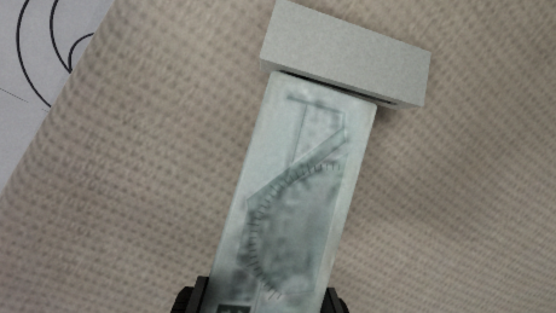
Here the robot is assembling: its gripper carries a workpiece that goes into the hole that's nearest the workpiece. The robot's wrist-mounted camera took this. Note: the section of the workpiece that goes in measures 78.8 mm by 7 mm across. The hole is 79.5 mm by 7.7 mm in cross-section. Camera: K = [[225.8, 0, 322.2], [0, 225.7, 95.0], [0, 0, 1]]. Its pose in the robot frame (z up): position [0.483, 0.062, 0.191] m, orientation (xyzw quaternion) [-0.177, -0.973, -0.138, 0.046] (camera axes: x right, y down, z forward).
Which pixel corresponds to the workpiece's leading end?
[327, 87]
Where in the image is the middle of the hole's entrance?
[341, 88]
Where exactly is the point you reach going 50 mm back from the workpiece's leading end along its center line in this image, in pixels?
[306, 158]
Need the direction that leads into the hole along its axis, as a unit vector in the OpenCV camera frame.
[0.23, -0.95, 0.19]
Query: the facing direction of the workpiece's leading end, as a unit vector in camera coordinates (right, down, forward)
[0.29, -0.95, 0.08]
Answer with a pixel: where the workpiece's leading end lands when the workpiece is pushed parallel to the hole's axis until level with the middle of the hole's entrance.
[328, 84]
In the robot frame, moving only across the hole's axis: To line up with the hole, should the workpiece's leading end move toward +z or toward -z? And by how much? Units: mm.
Unclear from this view: somewhere between 10.0 mm -z and 1.0 mm +z. I'd look again from closer, or from another side.
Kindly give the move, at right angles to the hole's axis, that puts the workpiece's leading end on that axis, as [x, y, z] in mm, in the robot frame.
[-7.6, 6.4, -1.0]
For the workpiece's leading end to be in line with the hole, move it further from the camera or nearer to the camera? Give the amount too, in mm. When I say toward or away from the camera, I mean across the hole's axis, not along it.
Unclear from this view: probably between 5.0 mm nearer and 11.0 mm further. A closer look or another angle would help.
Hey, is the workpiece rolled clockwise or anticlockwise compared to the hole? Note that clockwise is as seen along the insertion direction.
Clockwise
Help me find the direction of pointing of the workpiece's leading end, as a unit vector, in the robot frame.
[-0.61, -0.74, -0.27]
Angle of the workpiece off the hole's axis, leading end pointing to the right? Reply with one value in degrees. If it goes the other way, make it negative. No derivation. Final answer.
4
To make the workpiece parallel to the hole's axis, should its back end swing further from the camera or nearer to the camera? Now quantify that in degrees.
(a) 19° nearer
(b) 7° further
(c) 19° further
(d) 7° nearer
d
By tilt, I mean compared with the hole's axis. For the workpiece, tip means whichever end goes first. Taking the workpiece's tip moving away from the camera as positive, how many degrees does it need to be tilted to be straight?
7°
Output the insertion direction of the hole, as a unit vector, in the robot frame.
[-0.56, -0.73, -0.39]
